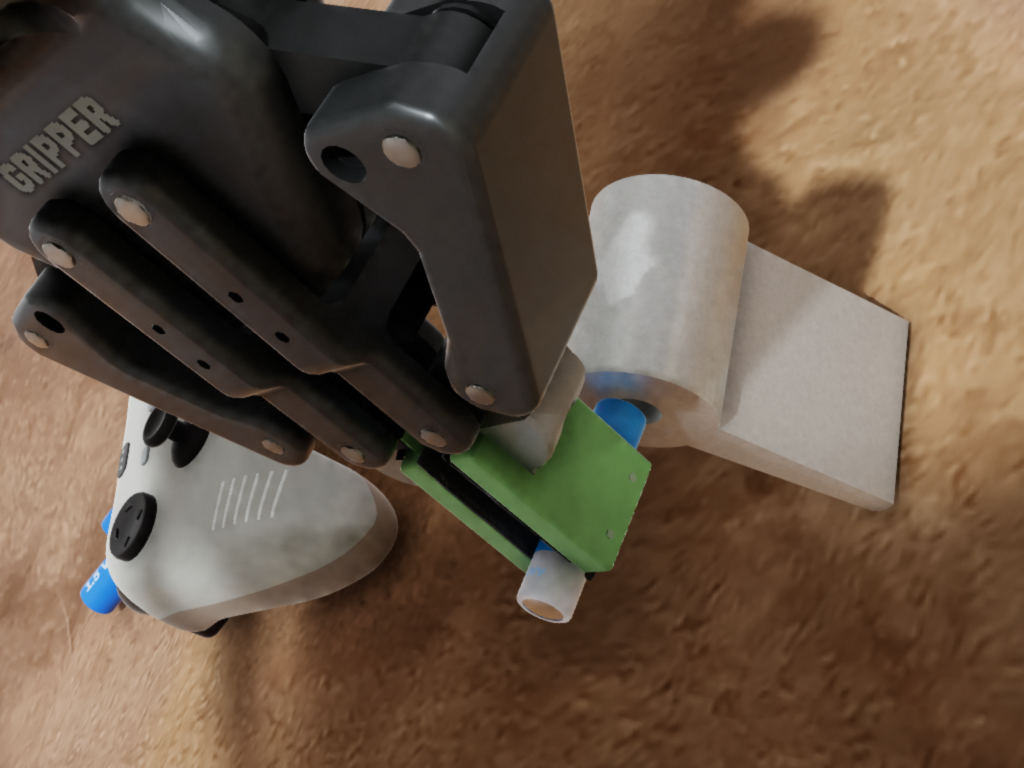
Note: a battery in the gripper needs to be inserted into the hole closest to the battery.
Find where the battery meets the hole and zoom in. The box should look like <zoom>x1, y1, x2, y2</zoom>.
<zoom>550, 350, 700, 500</zoom>
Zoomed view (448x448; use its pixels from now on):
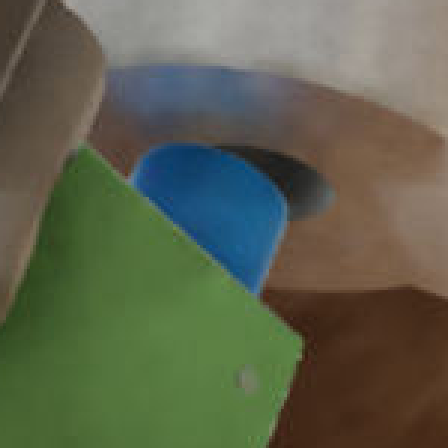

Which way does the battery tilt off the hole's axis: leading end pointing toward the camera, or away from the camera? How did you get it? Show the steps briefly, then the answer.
If it were straight, the battery would be seen about 65° from end-on
It's seen about 60° from end-on
Its tail end leans 65 - 60 = 5° toward the camera, so its leading end points away from the camera
So: away

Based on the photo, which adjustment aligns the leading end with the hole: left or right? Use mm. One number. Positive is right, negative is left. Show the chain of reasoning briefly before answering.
Leading end at x=219, y=173, hole at x=250, y=183
Gap along the axis ≈ 1.5 mm
Pushed straight in, it lands at x=223, y=153
Its miss has a component of 32.6 px left
Scale that way ≈ 15.32 px/mm
Offset = 32.6 / 15.32 = 2.1 mm
So: 2.1

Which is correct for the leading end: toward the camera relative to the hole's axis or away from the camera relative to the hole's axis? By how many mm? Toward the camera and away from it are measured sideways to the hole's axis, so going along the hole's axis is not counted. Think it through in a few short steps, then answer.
Leading end at x=219, y=173, hole at x=250, y=183
Gap along the axis ≈ 1.5 mm
Pushed straight in, it lands at x=223, y=153
Its miss has a component of 25.0 px toward the camera
Scale that way ≈ 6.46 px/mm
Offset = 25.0 / 6.46 = 3.9 mm
So: toward, 3.9 mm

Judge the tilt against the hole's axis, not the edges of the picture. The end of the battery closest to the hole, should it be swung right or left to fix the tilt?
It should be swung left.

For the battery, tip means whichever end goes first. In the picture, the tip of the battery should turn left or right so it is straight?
left
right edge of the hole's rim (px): x=334, y=199
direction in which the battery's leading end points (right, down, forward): [0.37, -0.80, 0.48]
